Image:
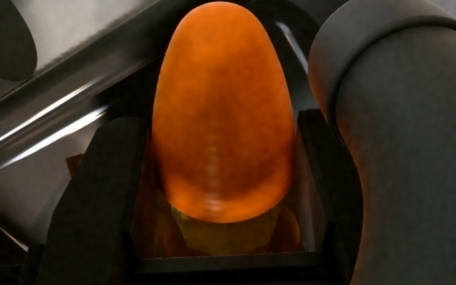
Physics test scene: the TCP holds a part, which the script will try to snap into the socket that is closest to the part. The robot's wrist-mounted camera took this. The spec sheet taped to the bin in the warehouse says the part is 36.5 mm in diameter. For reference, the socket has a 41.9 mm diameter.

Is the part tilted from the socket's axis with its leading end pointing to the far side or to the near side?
Far side
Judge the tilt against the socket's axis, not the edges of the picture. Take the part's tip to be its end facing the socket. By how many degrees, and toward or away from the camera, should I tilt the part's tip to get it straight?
15 degrees, toward the camera.
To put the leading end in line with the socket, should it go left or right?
Right
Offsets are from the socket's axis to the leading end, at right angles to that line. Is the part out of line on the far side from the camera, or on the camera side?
On the camera side, 3 mm.
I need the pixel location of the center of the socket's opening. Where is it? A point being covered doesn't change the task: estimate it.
(231, 230)
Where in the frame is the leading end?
(227, 211)
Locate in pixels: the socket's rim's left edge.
(163, 235)
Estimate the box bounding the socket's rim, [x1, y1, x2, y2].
[163, 189, 299, 284]
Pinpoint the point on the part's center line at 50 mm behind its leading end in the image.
(222, 79)
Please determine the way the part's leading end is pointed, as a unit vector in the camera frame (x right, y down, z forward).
[0.02, 0.67, 0.74]
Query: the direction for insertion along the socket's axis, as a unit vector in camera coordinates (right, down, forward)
[0.06, 0.84, 0.54]
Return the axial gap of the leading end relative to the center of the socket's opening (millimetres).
11 mm
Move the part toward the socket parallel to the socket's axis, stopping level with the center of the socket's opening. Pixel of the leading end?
(229, 237)
